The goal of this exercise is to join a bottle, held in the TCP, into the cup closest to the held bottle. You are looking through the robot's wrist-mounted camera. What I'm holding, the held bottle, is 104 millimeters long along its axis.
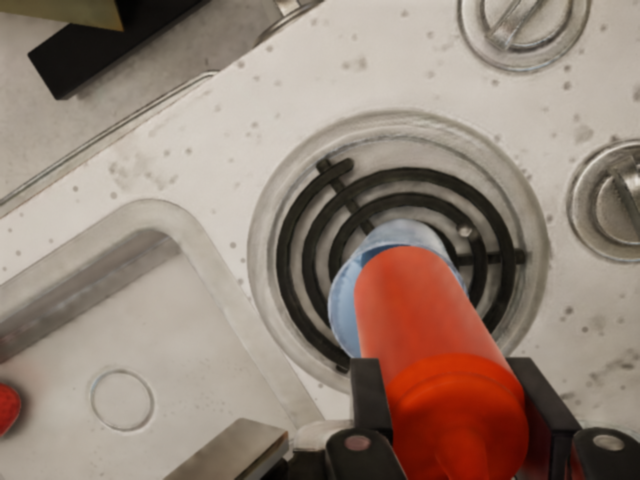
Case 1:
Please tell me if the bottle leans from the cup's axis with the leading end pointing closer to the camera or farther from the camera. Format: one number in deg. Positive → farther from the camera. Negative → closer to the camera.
-4
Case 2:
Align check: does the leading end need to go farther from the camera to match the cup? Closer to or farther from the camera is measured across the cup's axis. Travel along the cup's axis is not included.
Yes
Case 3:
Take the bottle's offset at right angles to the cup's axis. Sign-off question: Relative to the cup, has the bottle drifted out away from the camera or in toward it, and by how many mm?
In toward the camera, 9 mm
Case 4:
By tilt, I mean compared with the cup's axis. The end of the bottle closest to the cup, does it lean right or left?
It leans left.
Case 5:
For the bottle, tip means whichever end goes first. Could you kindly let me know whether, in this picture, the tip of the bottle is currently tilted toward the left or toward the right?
The tip is tilted toward the left.
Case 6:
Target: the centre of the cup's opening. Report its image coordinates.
[397, 310]
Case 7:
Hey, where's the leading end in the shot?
[404, 293]
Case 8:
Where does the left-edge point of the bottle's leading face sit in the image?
[353, 293]
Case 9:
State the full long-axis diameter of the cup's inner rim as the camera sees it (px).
136 px
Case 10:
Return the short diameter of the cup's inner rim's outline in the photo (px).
128 px
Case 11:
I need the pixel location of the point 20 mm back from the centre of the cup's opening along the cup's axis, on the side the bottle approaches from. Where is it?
[396, 329]
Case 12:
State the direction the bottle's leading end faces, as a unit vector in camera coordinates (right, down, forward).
[-0.01, -0.27, 0.96]
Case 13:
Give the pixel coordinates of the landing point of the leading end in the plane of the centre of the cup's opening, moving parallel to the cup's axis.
[404, 285]
